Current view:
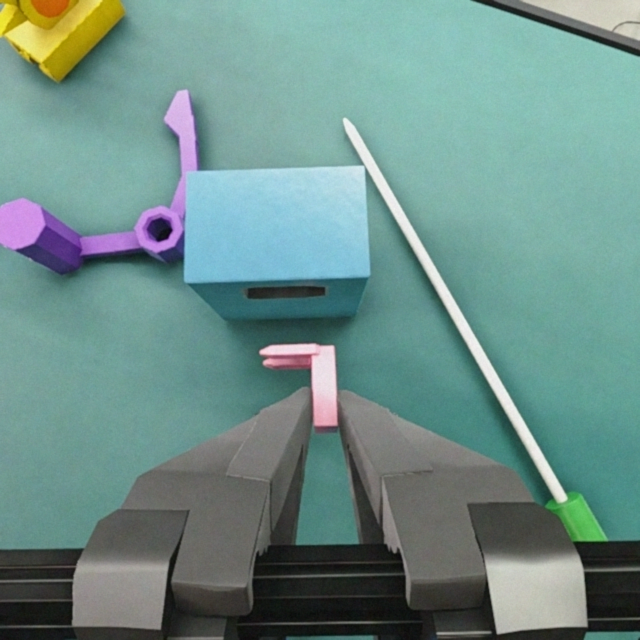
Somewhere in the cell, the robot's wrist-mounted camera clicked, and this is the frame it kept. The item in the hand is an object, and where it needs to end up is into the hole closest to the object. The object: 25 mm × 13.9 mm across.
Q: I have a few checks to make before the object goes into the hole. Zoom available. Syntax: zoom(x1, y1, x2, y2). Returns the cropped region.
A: zoom(220, 260, 380, 420)
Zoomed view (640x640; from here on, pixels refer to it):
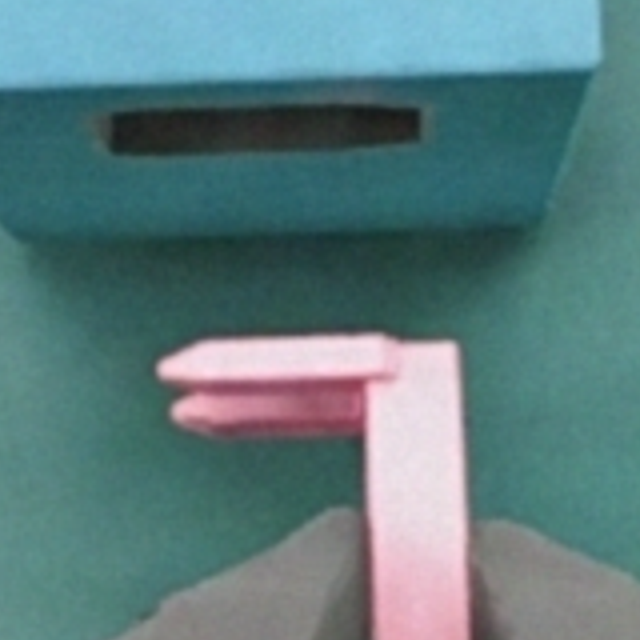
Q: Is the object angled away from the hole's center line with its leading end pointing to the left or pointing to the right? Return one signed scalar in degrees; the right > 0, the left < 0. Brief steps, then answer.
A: Leading end at (311, 370)
10 mm back along its center line: (313, 479)
If it were straight, that would be at (314, 486)
The difference has a component of 1.2 px to the left
At about 11.73 px/mm, that's 1.2 / 11.73 = 0.1 mm
Its rear end leans asin(0.1 / 10) = 1° that way, so its leading end points to the right
=> 1
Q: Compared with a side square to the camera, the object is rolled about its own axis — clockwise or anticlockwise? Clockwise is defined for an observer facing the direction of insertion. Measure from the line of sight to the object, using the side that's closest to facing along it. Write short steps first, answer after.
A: Across its leading end, its midline runs from (167, 375) to (455, 365)
Square to the camera, that would run from (167, 373) to (454, 367)
So it's rolled about 2° anticlockwise
=> anticlockwise
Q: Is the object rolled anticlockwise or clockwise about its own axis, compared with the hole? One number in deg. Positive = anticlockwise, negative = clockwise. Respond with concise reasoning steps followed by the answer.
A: Across its leading end, its midline runs from (167, 375) to (455, 365)
Matched to the hole, that would run from (168, 376) to (455, 365)
So it's rolled about 0°
=> 0
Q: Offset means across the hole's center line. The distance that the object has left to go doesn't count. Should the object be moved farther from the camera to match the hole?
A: No
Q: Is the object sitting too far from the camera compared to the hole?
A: Yes
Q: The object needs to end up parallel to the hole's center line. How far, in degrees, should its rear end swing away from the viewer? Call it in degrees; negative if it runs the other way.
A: 16
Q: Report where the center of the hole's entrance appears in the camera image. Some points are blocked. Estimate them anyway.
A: (260, 130)
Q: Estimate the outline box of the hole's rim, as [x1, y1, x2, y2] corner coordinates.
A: [91, 103, 421, 156]
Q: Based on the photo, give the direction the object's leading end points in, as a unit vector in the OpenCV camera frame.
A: [-0.04, -0.89, 0.45]
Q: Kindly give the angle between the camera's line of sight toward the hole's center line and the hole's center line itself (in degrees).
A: 75 deg
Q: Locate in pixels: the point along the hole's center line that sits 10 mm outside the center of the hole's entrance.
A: (262, 247)
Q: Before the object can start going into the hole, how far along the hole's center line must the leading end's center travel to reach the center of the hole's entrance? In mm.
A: 19.2 mm
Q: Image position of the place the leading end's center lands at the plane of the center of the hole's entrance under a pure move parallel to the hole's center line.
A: (306, 156)
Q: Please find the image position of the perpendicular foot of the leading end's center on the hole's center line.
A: (264, 357)
